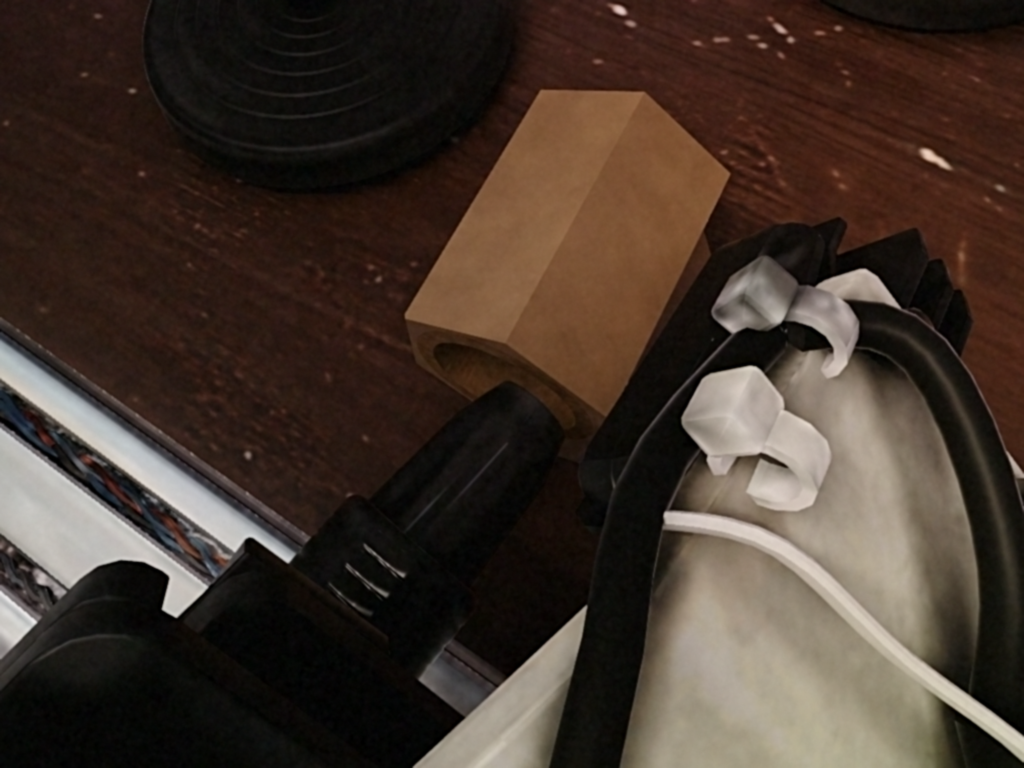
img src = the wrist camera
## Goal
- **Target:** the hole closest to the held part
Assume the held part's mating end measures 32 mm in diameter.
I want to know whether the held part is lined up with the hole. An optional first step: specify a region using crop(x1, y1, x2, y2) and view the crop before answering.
crop(250, 248, 770, 768)
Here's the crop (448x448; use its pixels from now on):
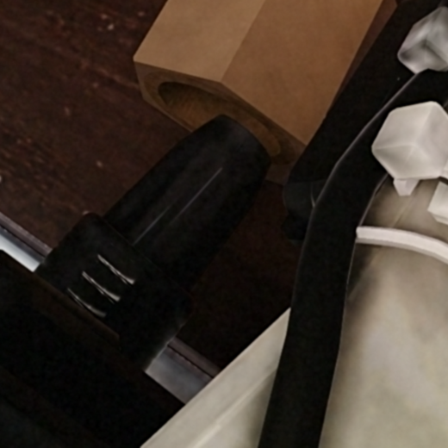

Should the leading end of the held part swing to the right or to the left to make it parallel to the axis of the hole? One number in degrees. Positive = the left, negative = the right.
+12

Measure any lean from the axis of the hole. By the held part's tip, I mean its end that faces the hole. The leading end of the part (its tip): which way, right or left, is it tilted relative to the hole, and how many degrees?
Right, 12°

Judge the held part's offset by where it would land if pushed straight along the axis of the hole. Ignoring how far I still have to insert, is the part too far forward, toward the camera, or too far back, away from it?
It's too far forward.

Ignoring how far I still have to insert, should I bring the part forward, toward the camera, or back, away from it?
I should bring it back.

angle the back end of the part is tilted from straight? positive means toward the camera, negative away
-5°

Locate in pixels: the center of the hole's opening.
[218, 120]

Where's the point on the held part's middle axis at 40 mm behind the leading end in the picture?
[129, 274]

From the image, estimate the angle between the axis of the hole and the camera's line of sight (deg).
73°

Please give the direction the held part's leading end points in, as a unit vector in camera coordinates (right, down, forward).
[0.64, -0.74, 0.20]

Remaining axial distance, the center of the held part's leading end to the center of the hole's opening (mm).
4.5 mm

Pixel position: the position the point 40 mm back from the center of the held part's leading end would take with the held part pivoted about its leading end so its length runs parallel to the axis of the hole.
[162, 297]

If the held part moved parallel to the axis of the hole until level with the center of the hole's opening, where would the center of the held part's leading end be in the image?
[256, 120]

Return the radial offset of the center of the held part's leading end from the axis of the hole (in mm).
16.5 mm
